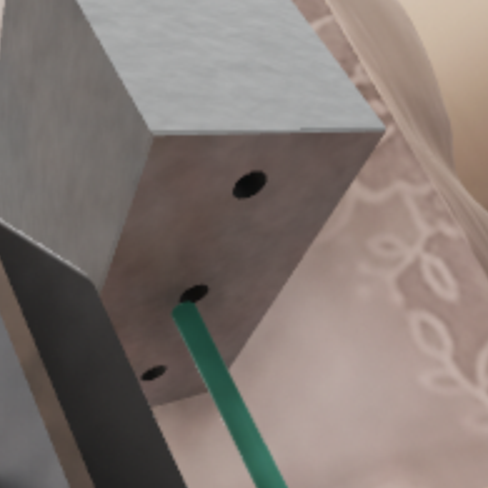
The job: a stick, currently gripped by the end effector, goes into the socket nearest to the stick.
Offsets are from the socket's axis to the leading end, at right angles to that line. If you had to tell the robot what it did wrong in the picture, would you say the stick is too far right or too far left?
I'd say it's too far left.

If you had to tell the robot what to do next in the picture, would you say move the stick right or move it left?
I'd say move it right.

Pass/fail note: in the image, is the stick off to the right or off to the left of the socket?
Off to the left

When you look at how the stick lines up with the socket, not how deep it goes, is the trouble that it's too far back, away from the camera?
No

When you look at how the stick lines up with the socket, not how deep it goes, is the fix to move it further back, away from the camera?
Yes
